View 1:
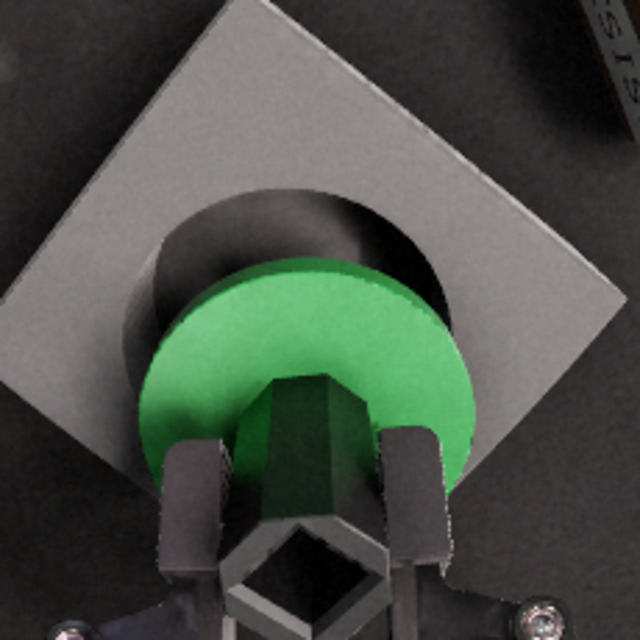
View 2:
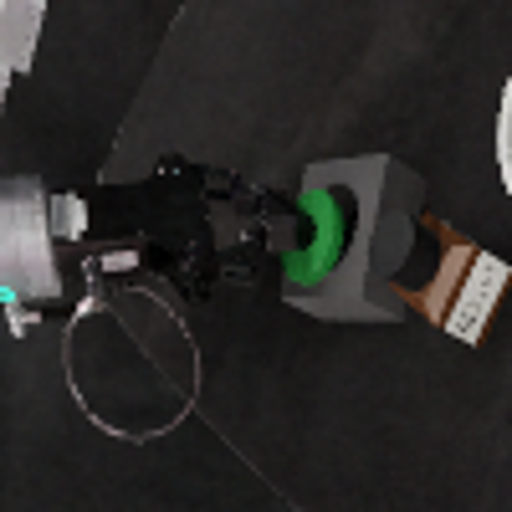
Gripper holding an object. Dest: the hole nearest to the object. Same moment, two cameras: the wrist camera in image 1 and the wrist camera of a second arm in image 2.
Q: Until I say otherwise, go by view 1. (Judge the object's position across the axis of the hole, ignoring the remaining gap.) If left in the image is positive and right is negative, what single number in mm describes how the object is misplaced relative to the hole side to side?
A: -4.0 mm

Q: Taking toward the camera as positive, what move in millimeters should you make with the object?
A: 8.9 mm

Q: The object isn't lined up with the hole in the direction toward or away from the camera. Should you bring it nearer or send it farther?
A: Nearer
